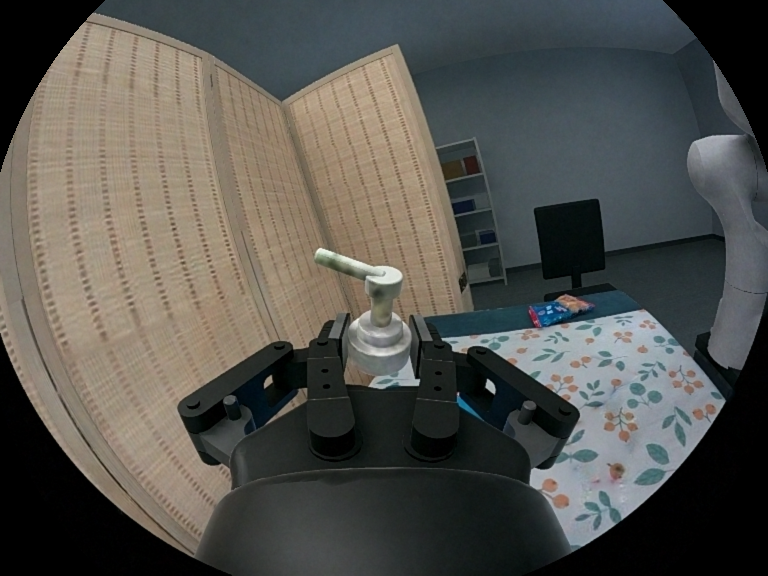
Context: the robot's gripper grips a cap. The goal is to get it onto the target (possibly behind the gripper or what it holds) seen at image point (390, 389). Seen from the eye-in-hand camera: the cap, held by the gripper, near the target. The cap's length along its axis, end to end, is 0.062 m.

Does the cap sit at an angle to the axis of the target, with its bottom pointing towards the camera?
No

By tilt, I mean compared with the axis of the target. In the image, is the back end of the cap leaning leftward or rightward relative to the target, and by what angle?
Rightward, 15°

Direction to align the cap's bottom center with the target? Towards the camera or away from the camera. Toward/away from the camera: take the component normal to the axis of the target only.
Away

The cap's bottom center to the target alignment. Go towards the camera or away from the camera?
Away

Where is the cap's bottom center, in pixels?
[378, 353]

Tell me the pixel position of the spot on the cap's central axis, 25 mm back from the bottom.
[380, 320]

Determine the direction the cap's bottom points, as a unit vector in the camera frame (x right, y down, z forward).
[-0.07, 0.85, 0.52]

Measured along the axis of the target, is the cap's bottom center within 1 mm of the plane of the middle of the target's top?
No

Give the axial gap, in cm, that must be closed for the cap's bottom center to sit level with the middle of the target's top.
2.9 cm

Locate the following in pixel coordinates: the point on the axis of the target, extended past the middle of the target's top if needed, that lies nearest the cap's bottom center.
[378, 351]

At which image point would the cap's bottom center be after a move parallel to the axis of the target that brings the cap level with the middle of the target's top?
[390, 392]
